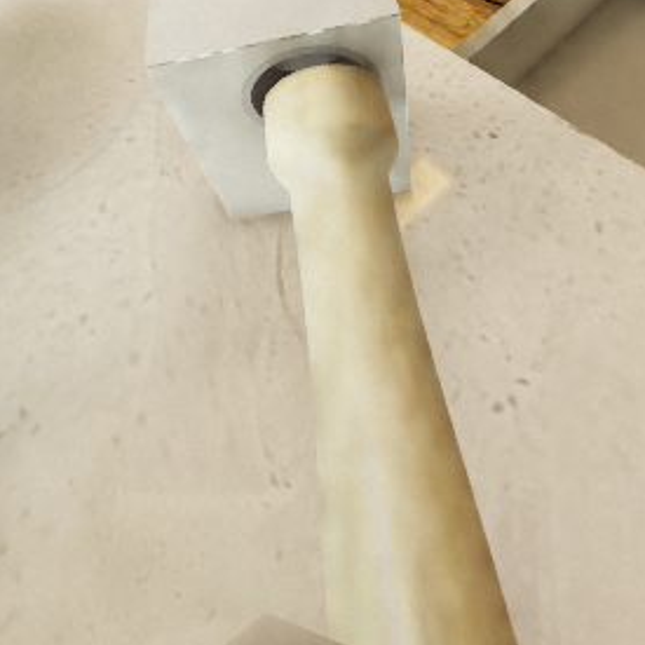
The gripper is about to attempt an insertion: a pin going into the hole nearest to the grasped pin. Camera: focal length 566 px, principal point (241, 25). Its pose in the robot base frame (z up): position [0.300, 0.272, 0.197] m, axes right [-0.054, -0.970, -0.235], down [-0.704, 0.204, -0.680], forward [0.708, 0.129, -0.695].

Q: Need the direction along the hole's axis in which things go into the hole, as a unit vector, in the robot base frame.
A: [1.00, 0.00, 0.00]
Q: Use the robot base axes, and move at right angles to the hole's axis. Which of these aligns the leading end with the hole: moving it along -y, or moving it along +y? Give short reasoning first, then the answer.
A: Move right ≈ -3.8 mm, along [0.00, -1.00, -0.03]
Move to the far side ≈ 2.1 mm, along [0.00, 0.03, -1.00]
y: -3.8 × -1.0 + 2.1 × 0.03 = 3.9 mm
=> +y
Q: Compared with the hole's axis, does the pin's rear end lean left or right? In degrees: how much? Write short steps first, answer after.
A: Leading end at (323, 96)
50 mm back along its center line: (352, 256)
If it were straight, that would be at (353, 250)
The difference has a component of 2.5 px left
At about 3.86 px/mm, that's 2.5 / 3.86 = 0.6 mm
Its rear end leans asin(0.6 / 50) = 1° that way, so its leading end points right
=> left, 1°
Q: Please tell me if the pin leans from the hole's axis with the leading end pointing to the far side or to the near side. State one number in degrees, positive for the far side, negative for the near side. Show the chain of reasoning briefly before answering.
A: If it were straight, the pin would be seen about 53° from end-on
It's seen about 58° from end-on
Its rear end leans 58 - 53 = 5° to the far side, so its leading end points to the near side
=> -5
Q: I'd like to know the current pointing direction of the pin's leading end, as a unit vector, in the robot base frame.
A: [1.00, -0.02, 0.08]
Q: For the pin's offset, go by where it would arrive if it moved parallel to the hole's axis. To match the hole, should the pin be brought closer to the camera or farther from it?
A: Farther
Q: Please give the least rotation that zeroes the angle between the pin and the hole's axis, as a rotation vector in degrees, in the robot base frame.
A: [0, 4, 1]
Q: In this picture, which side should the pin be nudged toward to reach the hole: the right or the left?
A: It should be nudged toward the left.
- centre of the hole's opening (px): (310, 93)
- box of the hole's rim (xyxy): [250, 52, 371, 128]
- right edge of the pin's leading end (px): (383, 87)
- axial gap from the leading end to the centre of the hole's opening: 3.7 mm
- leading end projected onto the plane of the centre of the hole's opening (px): (321, 87)
